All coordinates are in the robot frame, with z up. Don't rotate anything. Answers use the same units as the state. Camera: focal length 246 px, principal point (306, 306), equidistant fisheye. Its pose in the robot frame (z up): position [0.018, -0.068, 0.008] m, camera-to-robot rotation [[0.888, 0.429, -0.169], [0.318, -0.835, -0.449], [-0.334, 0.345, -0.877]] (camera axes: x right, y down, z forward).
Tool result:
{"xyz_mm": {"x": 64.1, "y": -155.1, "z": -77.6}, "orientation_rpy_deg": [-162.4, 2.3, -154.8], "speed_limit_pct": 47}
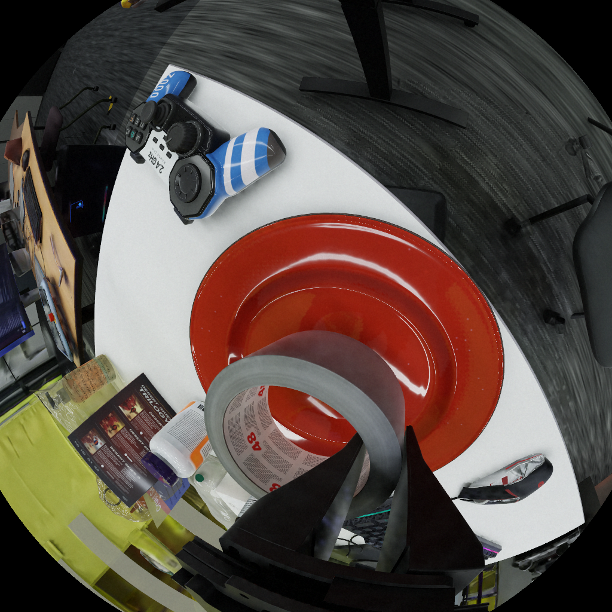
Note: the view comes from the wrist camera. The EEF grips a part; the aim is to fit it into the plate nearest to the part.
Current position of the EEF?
{"x": 64.1, "y": -155.1, "z": -77.6}

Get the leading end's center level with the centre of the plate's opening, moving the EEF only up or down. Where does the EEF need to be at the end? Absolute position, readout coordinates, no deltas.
{"x": 64.1, "y": -155.1, "z": -104.1}

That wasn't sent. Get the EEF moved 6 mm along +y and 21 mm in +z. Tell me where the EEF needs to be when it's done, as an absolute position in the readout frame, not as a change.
{"x": 64.1, "y": -149.1, "z": -56.6}
